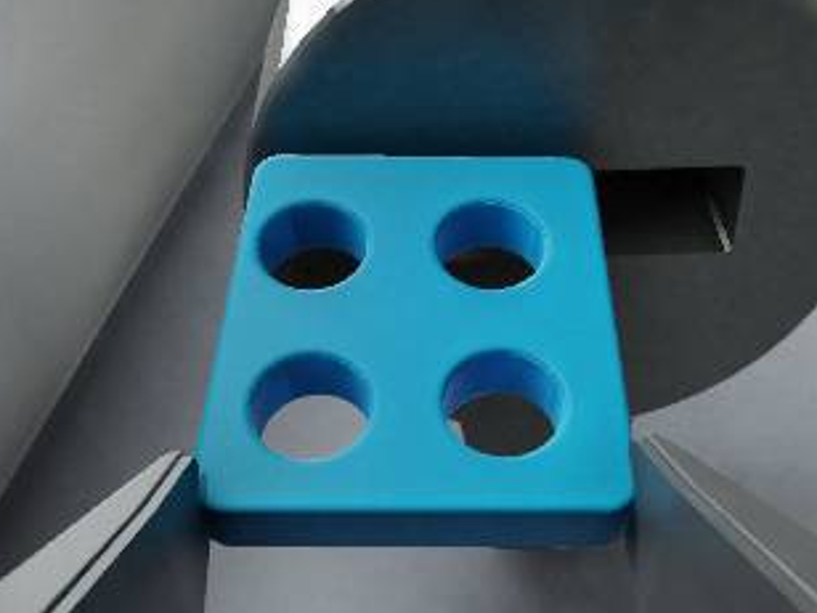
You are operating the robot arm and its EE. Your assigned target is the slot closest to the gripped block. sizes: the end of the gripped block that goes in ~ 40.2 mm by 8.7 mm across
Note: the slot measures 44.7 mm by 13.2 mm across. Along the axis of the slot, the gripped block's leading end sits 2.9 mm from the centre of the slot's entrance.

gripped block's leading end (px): [420, 176]
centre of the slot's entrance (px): [557, 216]
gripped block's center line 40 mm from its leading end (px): [419, 485]
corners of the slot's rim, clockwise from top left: [374, 178], [746, 165], [731, 251], [380, 263]
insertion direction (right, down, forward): [0.00, -0.63, 0.77]
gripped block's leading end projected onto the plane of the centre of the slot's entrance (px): [419, 162]
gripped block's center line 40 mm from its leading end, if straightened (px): [426, 423]
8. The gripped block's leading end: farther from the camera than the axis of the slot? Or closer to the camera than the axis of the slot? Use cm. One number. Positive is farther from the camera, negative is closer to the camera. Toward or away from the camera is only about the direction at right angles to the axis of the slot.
-1.01
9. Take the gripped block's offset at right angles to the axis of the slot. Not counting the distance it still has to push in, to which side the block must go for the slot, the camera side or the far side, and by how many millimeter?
To the far side, 10.1 mm.
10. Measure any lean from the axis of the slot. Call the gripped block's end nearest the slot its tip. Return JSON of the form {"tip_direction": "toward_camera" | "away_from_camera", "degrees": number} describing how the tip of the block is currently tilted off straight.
{"tip_direction": "toward_camera", "degrees": 14}
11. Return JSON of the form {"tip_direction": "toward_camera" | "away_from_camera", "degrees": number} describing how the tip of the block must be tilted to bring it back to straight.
{"tip_direction": "away_from_camera", "degrees": 14}
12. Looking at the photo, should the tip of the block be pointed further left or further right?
It should be pointed further left.
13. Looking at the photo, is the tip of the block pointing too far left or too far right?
It's pointing too far right.
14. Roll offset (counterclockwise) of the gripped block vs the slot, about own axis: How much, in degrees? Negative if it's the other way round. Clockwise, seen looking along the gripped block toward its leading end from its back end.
-1
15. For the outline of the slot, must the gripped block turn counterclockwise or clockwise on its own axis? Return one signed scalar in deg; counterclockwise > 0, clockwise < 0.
1
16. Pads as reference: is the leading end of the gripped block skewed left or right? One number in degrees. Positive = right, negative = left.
3
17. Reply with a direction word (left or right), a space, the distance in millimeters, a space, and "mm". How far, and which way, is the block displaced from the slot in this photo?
left 16.0 mm
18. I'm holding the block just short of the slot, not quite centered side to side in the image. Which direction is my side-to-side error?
Leftward.
